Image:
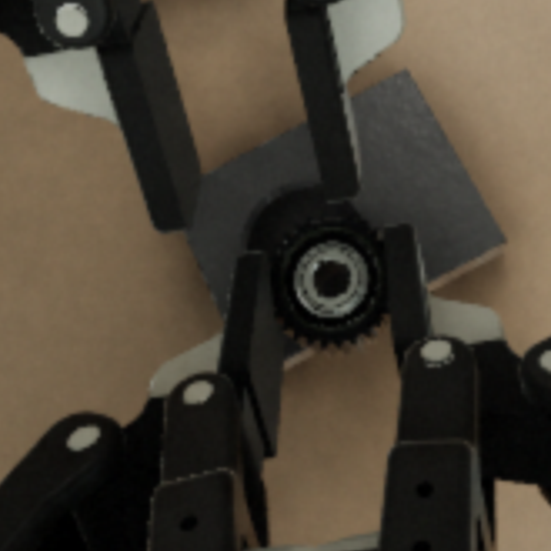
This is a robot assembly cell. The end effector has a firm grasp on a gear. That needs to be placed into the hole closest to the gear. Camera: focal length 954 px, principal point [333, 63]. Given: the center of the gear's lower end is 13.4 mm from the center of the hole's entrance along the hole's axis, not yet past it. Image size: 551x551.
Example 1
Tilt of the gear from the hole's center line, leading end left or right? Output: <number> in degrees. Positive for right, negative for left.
2
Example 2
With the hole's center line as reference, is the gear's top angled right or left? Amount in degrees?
2 degrees left
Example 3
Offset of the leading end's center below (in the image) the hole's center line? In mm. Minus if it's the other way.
12
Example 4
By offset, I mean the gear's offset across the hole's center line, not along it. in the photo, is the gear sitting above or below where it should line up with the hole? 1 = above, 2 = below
2
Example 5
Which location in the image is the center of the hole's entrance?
[303, 243]
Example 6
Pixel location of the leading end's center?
[339, 289]
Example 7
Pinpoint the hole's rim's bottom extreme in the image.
[302, 309]
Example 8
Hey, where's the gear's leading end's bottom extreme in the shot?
[338, 357]
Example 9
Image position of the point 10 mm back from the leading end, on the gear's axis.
[332, 280]
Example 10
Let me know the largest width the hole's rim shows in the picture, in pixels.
129
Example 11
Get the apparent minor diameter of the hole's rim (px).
124
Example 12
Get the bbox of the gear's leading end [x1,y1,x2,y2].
[275, 225, 404, 357]
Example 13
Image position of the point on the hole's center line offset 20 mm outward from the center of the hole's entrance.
[289, 228]
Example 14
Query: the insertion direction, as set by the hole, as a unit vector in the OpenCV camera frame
[0.12, 0.34, 0.93]
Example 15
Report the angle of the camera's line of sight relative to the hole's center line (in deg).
12
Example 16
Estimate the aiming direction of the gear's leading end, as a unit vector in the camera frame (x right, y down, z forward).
[0.15, 0.41, 0.90]
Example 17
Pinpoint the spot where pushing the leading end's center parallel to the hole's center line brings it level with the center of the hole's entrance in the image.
[345, 296]
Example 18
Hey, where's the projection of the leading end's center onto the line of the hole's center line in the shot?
[294, 234]
